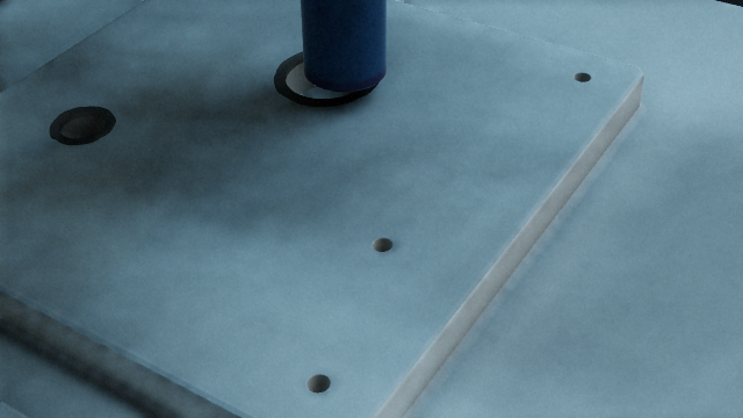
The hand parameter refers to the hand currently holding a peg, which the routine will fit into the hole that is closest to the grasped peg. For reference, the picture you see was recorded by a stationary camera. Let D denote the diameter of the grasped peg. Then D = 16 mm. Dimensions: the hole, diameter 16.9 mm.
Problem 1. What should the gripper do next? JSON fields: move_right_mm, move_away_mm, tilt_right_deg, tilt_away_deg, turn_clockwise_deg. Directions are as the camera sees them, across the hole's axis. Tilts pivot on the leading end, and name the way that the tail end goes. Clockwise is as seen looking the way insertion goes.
{"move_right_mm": -3.6, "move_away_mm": 6.0, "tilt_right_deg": -3, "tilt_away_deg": -3, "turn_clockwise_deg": 0}
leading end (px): [345, 72]
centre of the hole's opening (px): [327, 74]
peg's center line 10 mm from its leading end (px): [344, 26]
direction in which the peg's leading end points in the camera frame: [0.01, 0.80, 0.60]
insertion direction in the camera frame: [0.05, 0.76, 0.65]
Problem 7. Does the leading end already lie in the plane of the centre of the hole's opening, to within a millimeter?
no
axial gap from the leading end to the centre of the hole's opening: 4 mm
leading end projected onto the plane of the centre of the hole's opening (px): [346, 89]
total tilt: 4°
